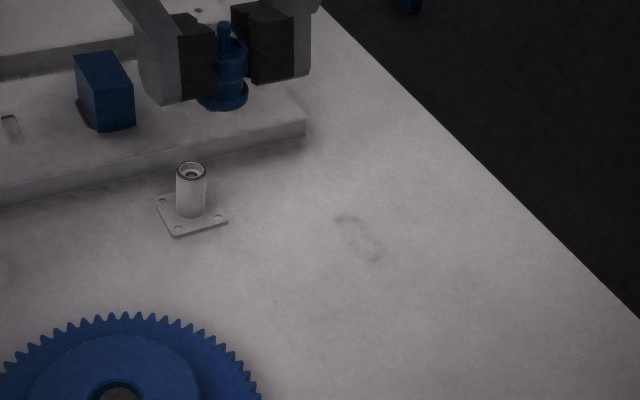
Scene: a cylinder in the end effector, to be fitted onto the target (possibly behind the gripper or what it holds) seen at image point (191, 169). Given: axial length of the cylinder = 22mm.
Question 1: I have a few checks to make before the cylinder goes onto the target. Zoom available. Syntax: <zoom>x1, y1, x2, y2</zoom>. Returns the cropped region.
<zoom>100, 0, 340, 240</zoom>
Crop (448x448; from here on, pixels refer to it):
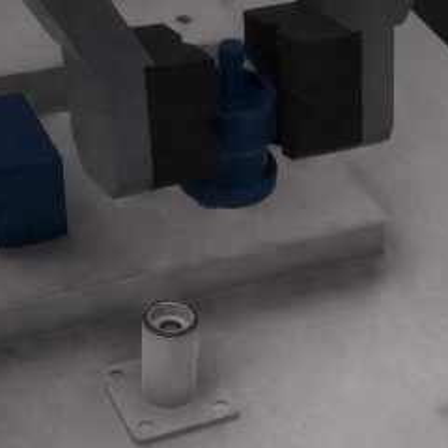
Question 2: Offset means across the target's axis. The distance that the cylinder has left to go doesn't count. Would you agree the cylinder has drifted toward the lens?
No
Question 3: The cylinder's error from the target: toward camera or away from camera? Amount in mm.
Away from camera, 6 mm.
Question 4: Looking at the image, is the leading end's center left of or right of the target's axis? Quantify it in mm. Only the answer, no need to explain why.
Right, 8 mm
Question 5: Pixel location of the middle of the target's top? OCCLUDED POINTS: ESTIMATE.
(170,316)
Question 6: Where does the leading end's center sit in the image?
(226,180)
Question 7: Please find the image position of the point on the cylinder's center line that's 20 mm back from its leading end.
(232,58)
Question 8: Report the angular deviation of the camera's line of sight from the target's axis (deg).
49.1 deg
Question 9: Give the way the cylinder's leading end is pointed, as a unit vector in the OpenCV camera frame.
[-0.13, 0.73, 0.67]
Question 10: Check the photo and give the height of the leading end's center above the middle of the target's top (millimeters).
21 mm
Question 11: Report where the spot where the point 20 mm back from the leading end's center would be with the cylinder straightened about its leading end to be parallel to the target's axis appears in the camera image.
(232,58)
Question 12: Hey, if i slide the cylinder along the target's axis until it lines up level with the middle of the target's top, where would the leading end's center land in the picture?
(221,291)
